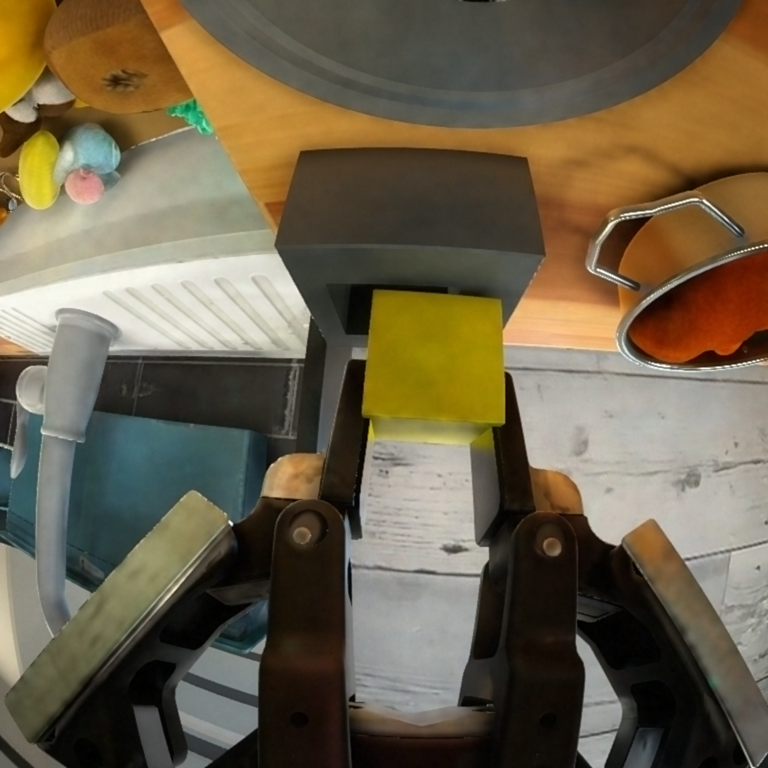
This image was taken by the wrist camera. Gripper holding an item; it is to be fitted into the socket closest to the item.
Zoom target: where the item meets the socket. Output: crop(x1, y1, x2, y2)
crop(260, 150, 610, 500)
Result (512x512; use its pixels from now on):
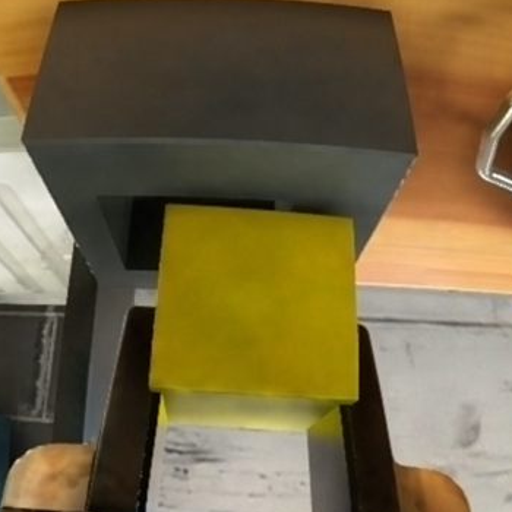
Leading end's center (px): (251, 252)
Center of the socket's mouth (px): (196, 240)
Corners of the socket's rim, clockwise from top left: (95, 195), (293, 201), (274, 276), (125, 270)
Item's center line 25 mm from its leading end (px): (245, 392)
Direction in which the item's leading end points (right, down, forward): [0.07, -0.95, 0.29]
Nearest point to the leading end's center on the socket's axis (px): (195, 256)
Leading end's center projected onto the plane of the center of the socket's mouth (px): (251, 235)
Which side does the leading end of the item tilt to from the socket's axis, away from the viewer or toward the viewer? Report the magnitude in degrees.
Away, 2.2°
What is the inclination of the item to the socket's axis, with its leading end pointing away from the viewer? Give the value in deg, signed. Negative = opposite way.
2.2
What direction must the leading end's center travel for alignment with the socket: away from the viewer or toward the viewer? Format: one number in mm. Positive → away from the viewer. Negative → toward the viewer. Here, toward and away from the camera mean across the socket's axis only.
3.1
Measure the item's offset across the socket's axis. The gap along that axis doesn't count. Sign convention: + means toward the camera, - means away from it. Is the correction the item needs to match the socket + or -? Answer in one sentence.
The correction is -.
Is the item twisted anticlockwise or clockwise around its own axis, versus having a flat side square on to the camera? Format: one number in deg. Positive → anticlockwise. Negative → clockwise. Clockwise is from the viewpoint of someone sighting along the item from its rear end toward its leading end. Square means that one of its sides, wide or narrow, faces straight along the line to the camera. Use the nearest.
-5.2
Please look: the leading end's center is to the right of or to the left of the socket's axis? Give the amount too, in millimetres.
Right, 9.8 mm
